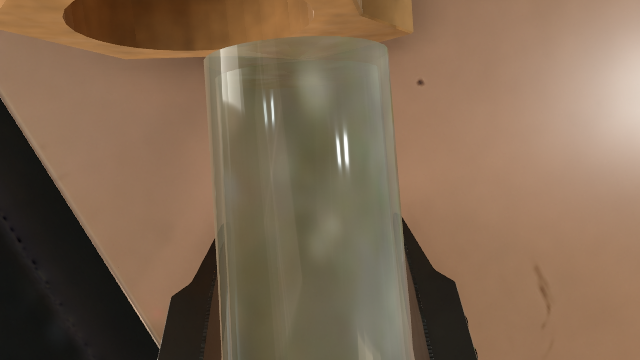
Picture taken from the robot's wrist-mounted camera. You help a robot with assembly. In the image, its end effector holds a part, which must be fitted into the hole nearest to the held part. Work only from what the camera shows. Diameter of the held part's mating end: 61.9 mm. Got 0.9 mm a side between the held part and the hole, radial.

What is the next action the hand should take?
Move the part 28.2 mm left and 19.6 mm closer to the camera. Then slide it straight in.

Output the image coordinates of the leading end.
(296, 59)

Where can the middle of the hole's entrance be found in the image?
(198, 24)

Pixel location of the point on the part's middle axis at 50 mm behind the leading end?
(307, 208)

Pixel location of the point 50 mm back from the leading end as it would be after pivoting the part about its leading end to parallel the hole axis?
(310, 207)

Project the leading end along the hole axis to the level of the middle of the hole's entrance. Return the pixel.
(294, 36)

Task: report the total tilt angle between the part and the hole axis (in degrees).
1 degree
